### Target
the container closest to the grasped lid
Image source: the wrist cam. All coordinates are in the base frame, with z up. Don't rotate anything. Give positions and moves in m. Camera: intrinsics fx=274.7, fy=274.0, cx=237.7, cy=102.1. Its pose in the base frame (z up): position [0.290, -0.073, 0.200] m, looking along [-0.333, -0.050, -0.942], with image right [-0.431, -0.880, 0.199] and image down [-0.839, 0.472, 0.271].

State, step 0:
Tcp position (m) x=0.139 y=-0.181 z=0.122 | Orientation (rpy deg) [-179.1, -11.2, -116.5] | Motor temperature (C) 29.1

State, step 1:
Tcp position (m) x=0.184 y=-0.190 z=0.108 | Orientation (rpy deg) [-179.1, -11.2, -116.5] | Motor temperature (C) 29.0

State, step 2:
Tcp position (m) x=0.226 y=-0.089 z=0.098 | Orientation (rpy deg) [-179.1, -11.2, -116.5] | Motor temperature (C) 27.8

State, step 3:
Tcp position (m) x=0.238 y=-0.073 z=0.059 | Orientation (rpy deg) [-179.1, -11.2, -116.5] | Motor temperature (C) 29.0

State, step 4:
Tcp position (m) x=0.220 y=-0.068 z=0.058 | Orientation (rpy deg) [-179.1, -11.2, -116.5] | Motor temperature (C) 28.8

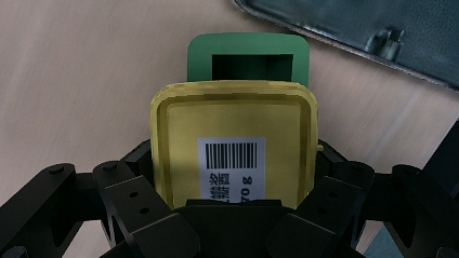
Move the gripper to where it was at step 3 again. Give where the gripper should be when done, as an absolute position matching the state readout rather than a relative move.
x=0.238 y=-0.073 z=0.059
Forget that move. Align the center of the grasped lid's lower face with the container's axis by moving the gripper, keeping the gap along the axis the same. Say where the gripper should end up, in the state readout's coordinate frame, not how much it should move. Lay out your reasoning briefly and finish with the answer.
Now at x=0.220 y=-0.068 z=0.058
Move by x=0.013 y=-0.021 z=0.000
x: 0.220 + 0.013 = 0.233
y: -0.068 - 0.021 = -0.089
z: 0.058 + 0.000 = 0.058
So: x=0.233 y=-0.089 z=0.058
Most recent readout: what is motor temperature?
28.8 C
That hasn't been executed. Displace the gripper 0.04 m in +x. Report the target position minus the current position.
x=0.040 y=0.000 z=0.000
